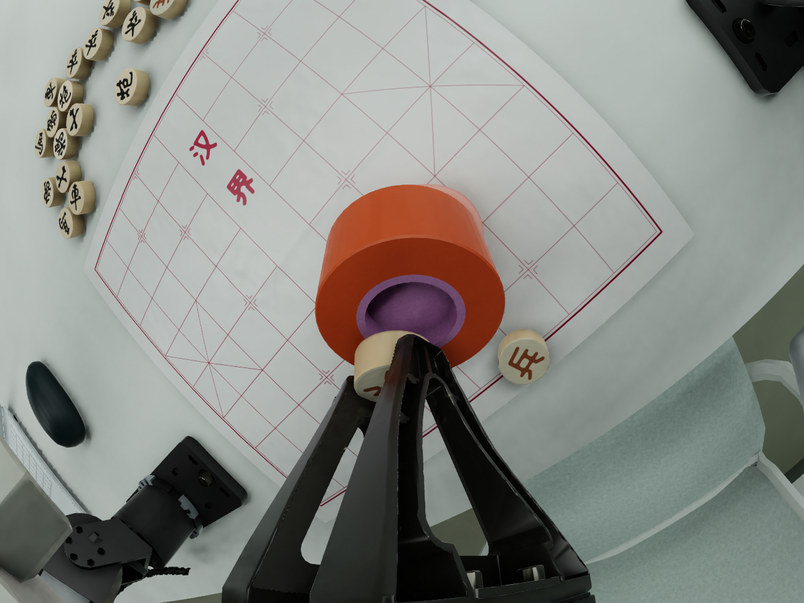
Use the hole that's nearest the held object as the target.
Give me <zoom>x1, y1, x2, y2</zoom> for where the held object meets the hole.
<zoom>270, 260, 490, 480</zoom>
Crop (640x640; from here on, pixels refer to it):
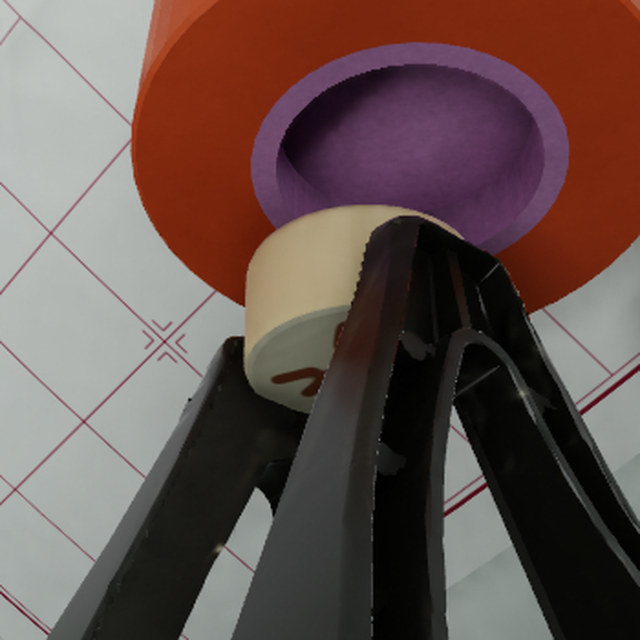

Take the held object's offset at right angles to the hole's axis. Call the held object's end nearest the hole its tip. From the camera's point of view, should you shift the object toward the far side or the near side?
The near side

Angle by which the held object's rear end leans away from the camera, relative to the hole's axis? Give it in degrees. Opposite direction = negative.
6.0

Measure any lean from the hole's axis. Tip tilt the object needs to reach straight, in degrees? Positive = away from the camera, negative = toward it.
+6.0°
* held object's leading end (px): [362, 272]
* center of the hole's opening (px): [411, 170]
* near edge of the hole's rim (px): [406, 64]
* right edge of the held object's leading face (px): [477, 264]
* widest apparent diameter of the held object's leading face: 231 px
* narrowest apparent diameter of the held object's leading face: 134 px
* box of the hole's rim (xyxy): [276, 64, 544, 261]
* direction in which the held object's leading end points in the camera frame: [-0.05, -0.73, 0.68]
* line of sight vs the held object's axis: 54.5°
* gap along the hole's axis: 3 mm
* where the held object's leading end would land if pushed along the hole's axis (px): [361, 250]
